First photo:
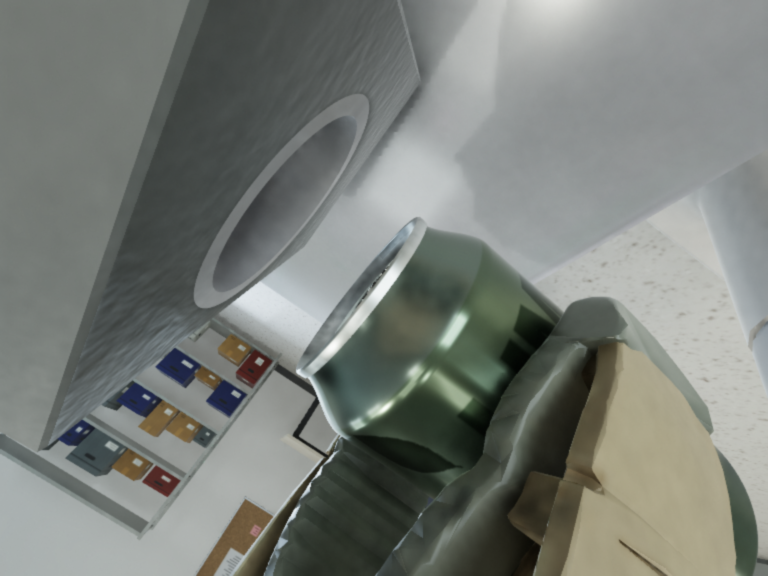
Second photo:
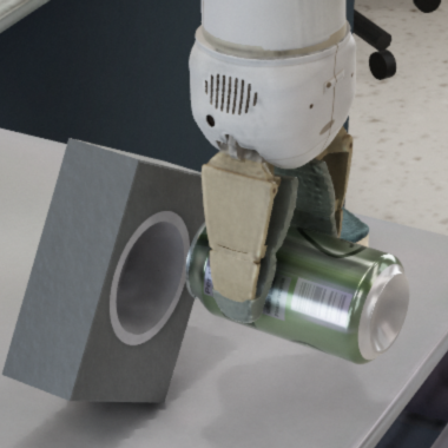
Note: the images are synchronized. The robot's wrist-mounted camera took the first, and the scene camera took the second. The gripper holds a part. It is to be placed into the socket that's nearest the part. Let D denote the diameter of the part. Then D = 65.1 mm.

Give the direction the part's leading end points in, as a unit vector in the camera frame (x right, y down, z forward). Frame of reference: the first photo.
[-0.77, -0.62, -0.15]
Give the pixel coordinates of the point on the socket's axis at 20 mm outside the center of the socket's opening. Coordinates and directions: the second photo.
(178, 287)
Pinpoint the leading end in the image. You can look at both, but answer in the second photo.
(209, 255)
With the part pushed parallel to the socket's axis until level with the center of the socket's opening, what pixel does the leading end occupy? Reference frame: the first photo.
(260, 215)
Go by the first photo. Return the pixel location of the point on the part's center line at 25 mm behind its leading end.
(423, 343)
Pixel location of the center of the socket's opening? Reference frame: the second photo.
(150, 278)
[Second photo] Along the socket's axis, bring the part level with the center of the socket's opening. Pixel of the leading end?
(164, 241)
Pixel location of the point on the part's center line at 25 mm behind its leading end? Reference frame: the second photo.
(245, 267)
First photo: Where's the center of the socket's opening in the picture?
(291, 209)
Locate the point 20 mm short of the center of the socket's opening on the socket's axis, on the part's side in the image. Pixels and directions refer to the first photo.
(338, 247)
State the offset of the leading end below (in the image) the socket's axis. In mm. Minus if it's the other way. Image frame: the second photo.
-23.8
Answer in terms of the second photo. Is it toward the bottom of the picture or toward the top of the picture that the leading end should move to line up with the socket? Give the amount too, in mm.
23.8 mm down
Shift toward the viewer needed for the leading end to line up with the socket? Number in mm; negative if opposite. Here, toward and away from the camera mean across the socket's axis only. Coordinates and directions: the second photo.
1.7
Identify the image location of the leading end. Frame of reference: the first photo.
(356, 290)
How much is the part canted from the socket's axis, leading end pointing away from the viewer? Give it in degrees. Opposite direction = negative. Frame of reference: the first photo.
0
